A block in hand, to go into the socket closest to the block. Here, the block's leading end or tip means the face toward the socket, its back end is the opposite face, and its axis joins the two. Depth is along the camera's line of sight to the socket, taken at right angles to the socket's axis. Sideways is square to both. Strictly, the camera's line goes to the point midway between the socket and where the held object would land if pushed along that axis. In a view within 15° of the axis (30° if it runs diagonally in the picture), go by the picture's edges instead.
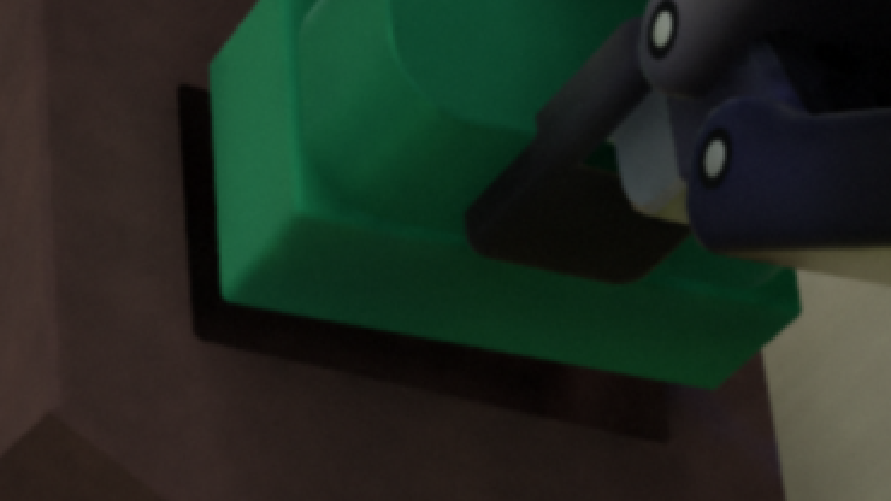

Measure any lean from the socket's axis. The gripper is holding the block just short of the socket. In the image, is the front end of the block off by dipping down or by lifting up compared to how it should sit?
down
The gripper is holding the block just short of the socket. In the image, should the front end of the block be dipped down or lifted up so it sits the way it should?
up
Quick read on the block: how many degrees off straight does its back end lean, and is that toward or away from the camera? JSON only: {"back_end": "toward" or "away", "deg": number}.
{"back_end": "toward", "deg": 5}
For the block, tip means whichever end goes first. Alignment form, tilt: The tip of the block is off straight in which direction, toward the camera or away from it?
The tip is off straight by 5° away from the camera.
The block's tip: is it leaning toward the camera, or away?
away
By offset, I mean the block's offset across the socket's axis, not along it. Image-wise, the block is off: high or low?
High
